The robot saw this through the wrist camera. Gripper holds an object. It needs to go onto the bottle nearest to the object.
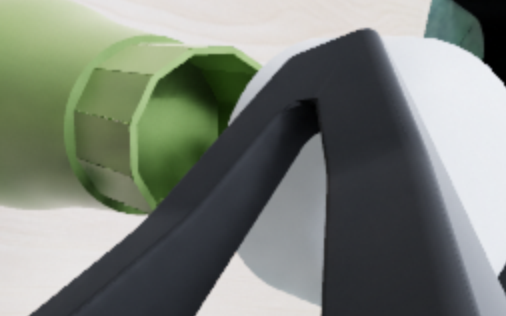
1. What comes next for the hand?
Shift the object 2.5 mm closer to the camera. Then guide it straight on.
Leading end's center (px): x=324, y=166
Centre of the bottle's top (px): x=215, y=139
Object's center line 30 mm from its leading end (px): x=473, y=196
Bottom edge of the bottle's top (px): x=193, y=233
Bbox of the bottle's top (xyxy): [129, 45, 287, 233]
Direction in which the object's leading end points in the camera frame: [-0.67, -0.11, 0.73]
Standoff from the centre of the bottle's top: 29.6 mm
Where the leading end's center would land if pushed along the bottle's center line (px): x=224, y=144
